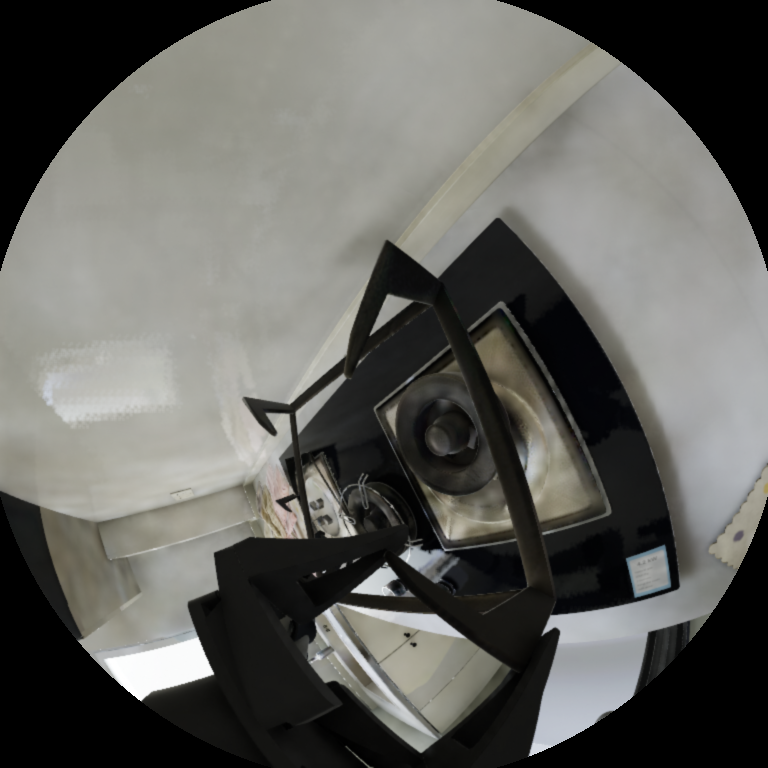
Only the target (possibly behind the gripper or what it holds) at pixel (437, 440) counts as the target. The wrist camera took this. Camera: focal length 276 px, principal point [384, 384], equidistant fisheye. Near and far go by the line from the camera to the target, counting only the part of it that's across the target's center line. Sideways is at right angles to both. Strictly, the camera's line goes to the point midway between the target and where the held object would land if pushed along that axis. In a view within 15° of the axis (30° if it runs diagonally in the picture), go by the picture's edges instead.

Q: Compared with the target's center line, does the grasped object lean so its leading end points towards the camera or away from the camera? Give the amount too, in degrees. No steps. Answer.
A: 12.1° away

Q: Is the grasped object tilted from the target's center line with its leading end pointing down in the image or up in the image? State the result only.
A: Down

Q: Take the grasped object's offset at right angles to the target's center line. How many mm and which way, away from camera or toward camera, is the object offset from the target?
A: 6.4 mm away from the camera.

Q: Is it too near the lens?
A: No

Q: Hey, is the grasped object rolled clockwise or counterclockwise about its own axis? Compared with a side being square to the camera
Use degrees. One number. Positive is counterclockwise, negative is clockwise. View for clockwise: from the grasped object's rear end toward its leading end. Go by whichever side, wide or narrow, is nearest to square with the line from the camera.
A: +10.8
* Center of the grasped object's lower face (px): [371, 477]
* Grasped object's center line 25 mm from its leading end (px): [346, 479]
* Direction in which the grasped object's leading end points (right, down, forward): [0.68, 0.18, 0.71]
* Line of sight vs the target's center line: 40.5°
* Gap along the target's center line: 80.8 mm
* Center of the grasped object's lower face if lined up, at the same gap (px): [374, 472]
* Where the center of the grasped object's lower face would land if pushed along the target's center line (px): [434, 445]
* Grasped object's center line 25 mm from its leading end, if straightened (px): [345, 489]
